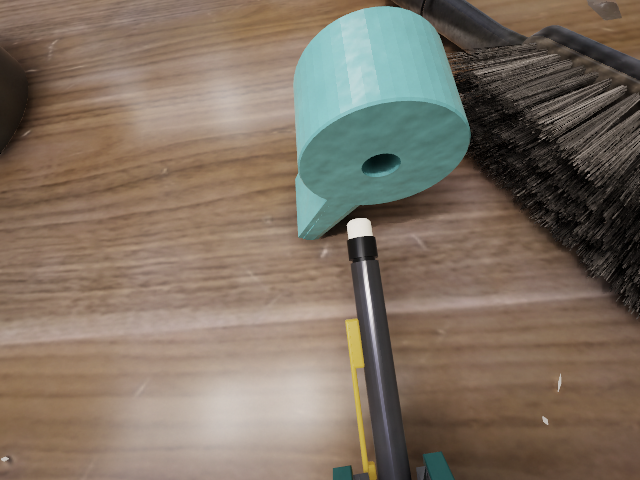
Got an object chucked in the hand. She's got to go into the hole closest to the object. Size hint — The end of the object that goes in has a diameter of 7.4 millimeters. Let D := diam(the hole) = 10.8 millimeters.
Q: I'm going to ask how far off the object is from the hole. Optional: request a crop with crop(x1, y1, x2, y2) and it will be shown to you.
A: crop(200, 100, 440, 340)
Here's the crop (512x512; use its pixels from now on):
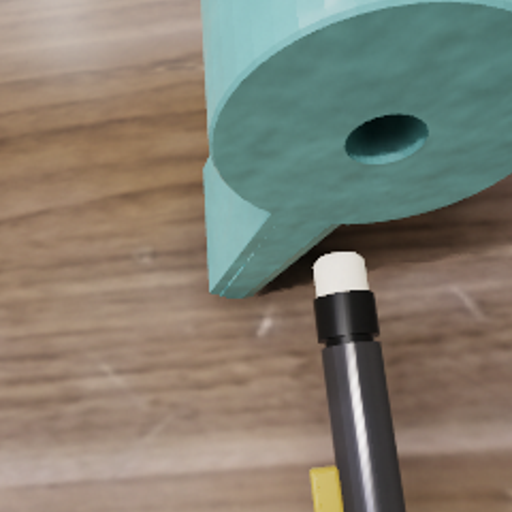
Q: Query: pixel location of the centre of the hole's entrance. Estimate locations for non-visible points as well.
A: [386, 140]
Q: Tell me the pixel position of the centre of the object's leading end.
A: [337, 257]
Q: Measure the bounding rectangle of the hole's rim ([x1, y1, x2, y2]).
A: [344, 114, 428, 164]
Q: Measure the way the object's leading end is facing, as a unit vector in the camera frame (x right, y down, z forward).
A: [-0.11, -0.97, 0.21]
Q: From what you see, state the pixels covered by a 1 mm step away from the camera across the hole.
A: 4.4
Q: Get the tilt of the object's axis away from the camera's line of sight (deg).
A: 75 degrees
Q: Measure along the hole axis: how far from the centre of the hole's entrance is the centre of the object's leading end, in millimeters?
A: 15.8 mm
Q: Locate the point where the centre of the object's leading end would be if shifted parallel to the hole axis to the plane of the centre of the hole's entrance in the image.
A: [323, 148]
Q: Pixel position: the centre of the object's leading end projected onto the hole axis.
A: [405, 250]
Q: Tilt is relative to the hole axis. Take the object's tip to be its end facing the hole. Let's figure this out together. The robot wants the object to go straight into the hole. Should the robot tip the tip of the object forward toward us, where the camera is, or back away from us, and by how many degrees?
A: Back away from us, 9 degrees.
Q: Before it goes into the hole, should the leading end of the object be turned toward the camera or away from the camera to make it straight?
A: away
